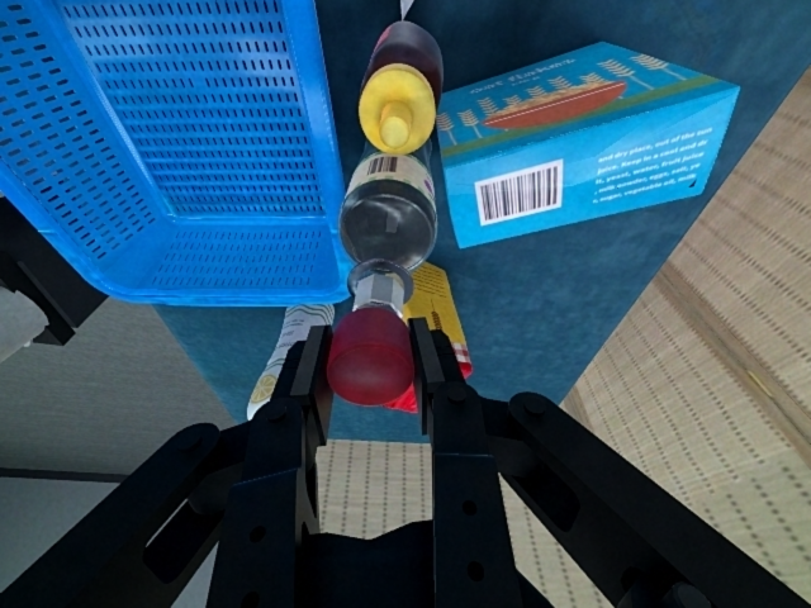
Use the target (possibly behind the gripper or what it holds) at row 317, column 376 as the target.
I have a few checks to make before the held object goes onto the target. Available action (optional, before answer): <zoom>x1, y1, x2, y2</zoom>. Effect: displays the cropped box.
<zoom>270, 190, 480, 400</zoom>
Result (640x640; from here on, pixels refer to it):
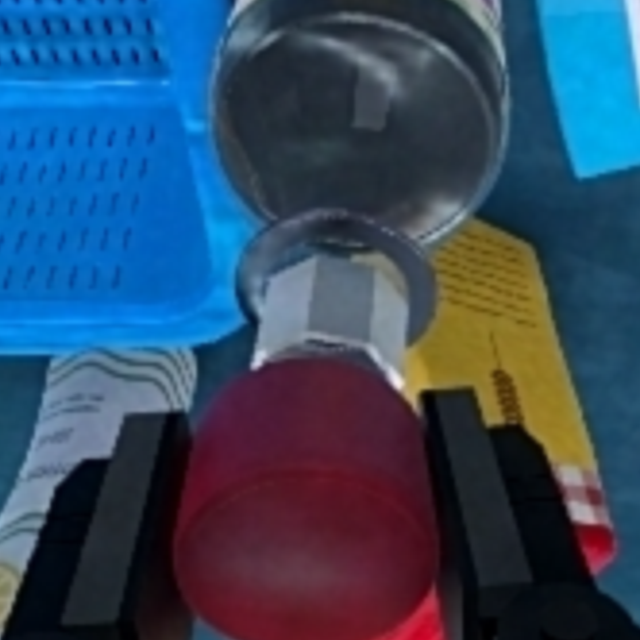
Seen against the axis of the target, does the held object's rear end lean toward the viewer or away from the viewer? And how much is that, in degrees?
Toward, 14°
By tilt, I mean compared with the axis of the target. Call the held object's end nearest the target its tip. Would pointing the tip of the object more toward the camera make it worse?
No
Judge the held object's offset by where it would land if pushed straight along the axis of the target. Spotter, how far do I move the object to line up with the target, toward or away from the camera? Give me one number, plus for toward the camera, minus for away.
-11.8 mm
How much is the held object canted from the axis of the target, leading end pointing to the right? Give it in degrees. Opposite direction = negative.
-4
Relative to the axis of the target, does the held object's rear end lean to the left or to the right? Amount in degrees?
Right, 4°
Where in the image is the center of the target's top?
(324, 388)
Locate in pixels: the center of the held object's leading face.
(310, 456)
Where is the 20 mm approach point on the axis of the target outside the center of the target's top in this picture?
(311, 494)
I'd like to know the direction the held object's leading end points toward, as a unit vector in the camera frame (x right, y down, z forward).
[-0.07, -0.51, 0.86]
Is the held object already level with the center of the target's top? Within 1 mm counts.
No
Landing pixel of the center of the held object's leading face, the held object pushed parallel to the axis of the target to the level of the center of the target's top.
(326, 332)
